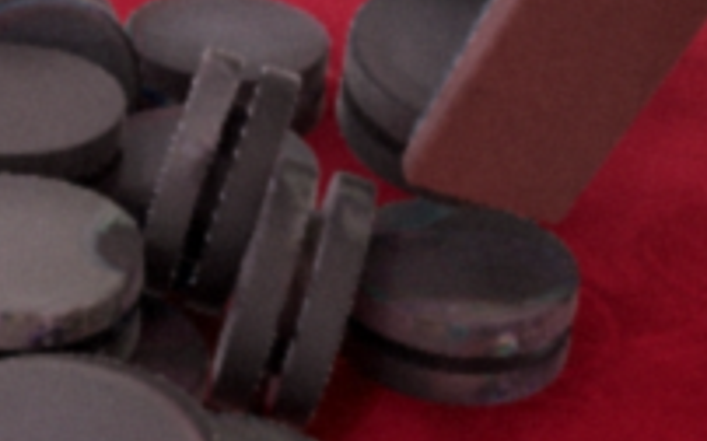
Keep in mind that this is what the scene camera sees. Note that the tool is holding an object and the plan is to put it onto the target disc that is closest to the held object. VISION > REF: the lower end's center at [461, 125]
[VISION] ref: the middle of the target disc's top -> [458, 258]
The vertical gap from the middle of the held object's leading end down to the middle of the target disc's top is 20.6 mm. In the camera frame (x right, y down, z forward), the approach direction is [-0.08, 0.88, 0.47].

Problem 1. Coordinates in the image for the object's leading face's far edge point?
[474, 49]

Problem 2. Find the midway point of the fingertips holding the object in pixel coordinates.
[471, 68]

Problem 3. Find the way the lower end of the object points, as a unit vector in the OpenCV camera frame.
[-0.09, 0.75, 0.65]

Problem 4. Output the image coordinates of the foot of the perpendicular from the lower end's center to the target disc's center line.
[478, 124]

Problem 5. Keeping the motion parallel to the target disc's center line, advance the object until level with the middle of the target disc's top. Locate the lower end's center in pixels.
[442, 259]

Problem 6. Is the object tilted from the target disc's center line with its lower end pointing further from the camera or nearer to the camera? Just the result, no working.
Further

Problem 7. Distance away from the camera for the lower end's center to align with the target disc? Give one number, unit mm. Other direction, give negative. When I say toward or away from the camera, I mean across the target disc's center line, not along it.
1

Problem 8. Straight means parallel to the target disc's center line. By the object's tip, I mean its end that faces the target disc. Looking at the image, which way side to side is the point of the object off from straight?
Left

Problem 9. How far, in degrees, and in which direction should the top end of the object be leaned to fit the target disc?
3° to the left

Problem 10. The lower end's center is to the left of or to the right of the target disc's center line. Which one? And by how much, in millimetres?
Left, 2 mm

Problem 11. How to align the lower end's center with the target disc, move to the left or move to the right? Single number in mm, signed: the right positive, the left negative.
2
